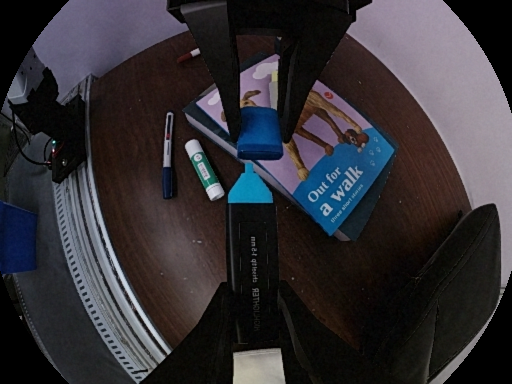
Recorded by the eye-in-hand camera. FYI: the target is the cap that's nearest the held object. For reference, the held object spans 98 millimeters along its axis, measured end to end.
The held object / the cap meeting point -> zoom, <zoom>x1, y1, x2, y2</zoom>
<zoom>200, 130, 300, 230</zoom>
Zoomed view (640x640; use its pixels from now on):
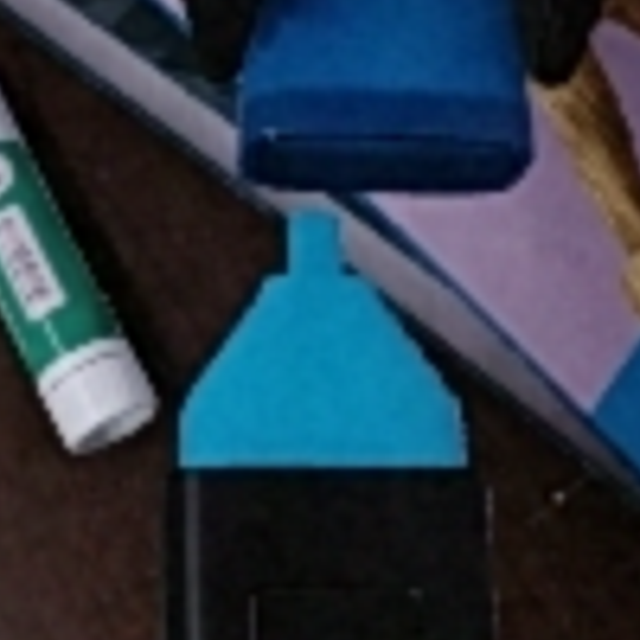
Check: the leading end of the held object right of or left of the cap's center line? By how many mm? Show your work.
Leading end at [314, 209], cap at [386, 165]
Gap along the axis ≈ 4.0 mm
Pushed straight in, it lands at [313, 168]
Its miss has a component of 73.7 px left
Scale that way ≈ 10.96 px/mm
Offset = 73.7 / 10.96 = 6.7 mm
=> Left, 6.7 mm
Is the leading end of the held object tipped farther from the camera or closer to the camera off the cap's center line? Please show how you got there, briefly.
If it were straight, the held object would be seen about 69° from end-on
It's seen about 63° from end-on
Its rear end leans 69 - 63 = 6° closer to the camera, so its leading end points farther from the camera
=> Farther
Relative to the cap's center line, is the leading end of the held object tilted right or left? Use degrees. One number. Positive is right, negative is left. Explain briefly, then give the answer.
Leading end at [314, 209]
30 mm back along its center line: [324, 539]
If it were straight, that would be at [323, 543]
The difference has a component of 2.0 px right
At about 12.0 px/mm, that's 2.0 / 12.0 = 0.2 mm
Its rear end leans asin(0.2 / 30) = 0° that way
=> 0
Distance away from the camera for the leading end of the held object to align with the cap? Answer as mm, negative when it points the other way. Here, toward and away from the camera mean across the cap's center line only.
-0.1
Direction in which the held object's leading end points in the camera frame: [-0.04, -0.95, 0.30]
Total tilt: 5°
